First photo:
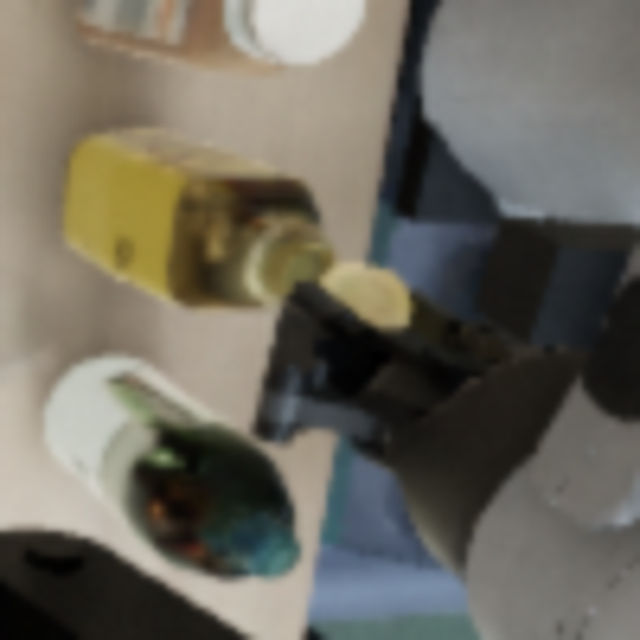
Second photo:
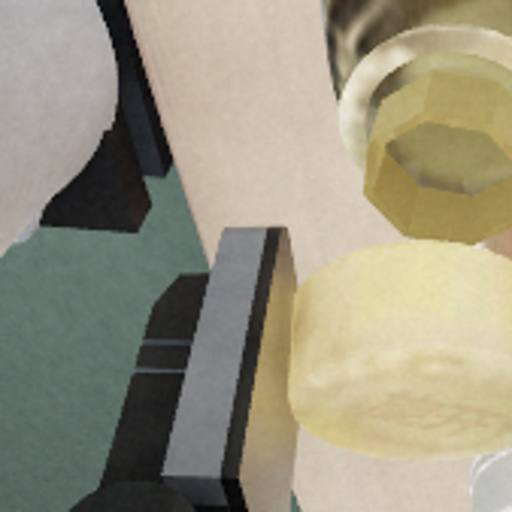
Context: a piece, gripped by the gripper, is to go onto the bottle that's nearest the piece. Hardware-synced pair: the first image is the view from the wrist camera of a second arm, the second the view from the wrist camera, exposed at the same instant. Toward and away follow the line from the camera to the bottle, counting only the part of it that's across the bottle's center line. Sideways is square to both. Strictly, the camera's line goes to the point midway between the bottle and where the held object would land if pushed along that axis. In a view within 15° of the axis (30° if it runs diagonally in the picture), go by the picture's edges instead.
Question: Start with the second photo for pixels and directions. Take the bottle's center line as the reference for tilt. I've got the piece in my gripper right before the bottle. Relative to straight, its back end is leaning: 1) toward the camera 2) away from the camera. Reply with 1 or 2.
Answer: 2

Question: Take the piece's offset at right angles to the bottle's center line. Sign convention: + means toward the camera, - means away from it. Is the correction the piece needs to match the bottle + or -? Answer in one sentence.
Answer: The correction is -.

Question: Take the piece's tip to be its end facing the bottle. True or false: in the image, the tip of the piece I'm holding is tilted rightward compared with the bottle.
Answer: False
